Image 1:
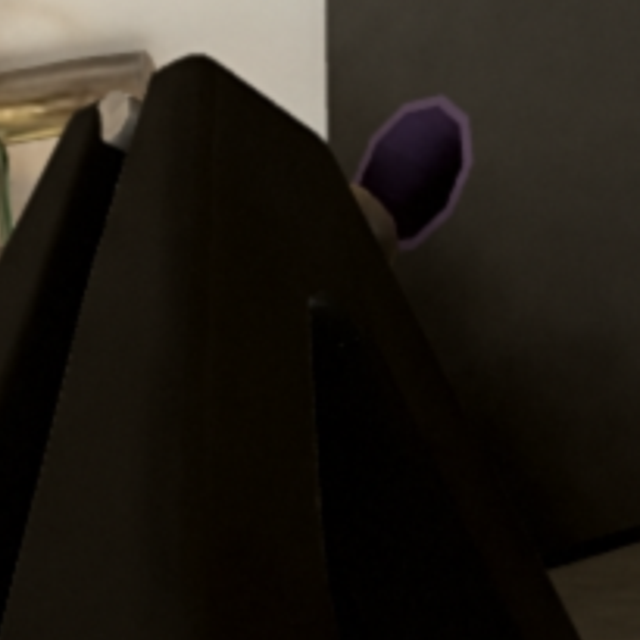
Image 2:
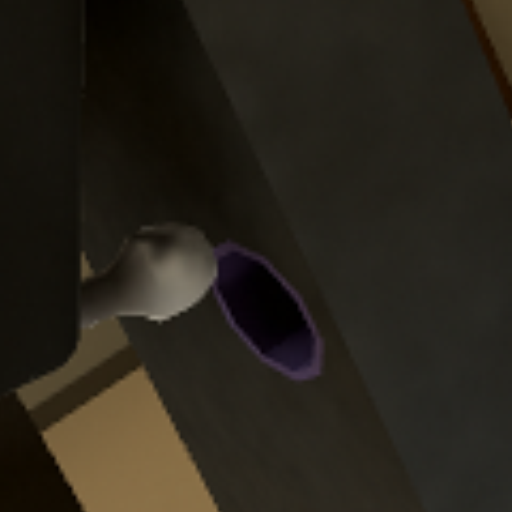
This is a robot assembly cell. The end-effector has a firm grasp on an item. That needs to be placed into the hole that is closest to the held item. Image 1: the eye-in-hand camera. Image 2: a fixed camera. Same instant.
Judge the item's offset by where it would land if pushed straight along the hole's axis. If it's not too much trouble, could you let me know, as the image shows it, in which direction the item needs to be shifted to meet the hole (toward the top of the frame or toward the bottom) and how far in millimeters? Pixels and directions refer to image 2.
Toward the bottom of the frame, 6 mm

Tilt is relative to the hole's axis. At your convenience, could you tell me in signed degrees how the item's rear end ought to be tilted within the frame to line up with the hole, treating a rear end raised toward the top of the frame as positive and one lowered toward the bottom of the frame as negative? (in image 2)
-11°

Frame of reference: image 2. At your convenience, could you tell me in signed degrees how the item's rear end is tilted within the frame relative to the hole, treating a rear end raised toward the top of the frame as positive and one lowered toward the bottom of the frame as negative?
+11°

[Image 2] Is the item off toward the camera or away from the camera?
toward the camera

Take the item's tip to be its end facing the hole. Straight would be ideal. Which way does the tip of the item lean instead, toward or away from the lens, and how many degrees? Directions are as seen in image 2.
Toward the lens, 6°
